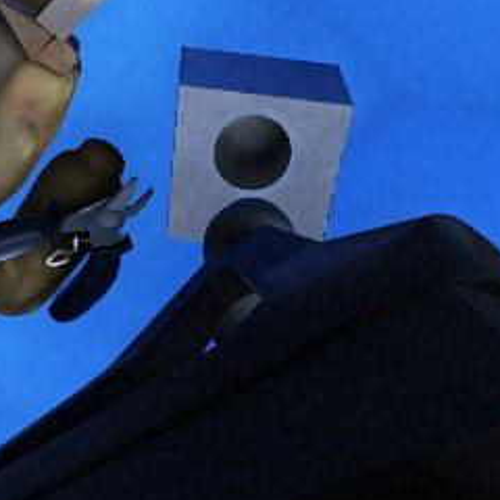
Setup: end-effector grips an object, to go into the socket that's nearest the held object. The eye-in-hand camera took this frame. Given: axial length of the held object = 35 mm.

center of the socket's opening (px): [252, 153]
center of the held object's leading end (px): [252, 228]
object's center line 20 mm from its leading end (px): [248, 275]
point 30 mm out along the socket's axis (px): [248, 198]
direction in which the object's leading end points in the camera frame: [0.12, -0.50, 0.86]
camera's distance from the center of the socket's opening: 18.0 cm
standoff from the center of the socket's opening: 46.7 mm
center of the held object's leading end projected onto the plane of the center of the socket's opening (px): [256, 151]
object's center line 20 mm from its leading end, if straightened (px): [249, 276]
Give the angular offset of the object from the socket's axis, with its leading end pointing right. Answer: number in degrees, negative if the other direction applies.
1
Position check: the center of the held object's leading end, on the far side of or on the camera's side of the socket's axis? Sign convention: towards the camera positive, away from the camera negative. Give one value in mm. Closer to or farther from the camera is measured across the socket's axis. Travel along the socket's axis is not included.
0.6
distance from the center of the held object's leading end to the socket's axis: 1.3 mm
